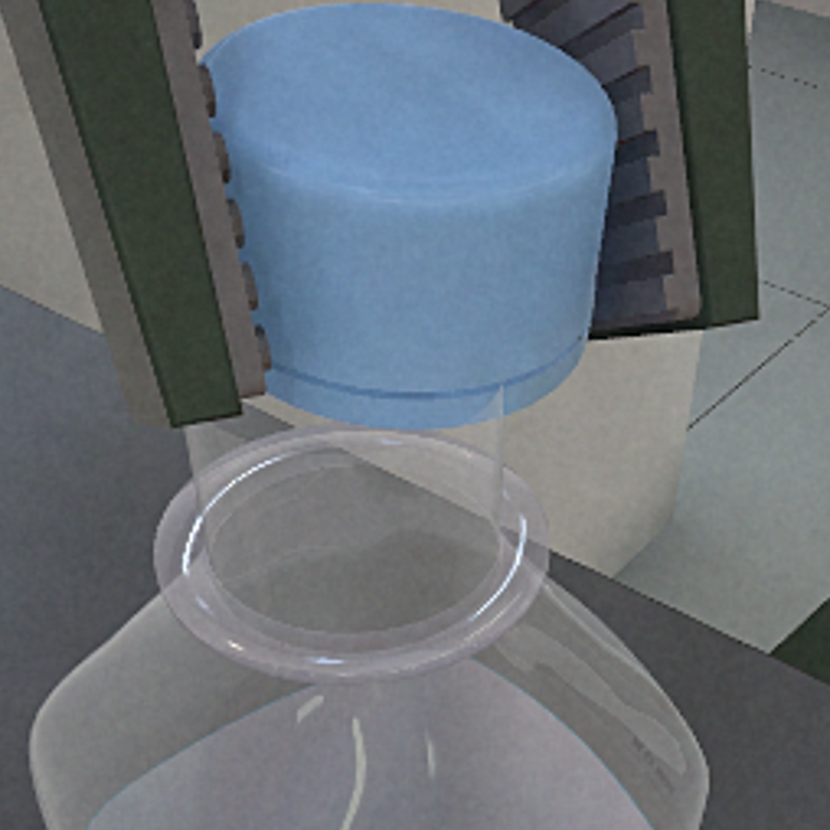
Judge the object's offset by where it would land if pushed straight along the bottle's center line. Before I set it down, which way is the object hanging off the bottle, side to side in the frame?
Right

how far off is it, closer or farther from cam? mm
farther, 10.2 mm

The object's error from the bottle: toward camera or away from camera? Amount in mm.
Away from camera, 10.2 mm.

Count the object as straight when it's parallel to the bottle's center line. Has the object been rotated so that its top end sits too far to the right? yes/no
yes

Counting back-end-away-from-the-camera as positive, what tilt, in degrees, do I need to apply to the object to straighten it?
3 degrees

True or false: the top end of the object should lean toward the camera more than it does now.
False
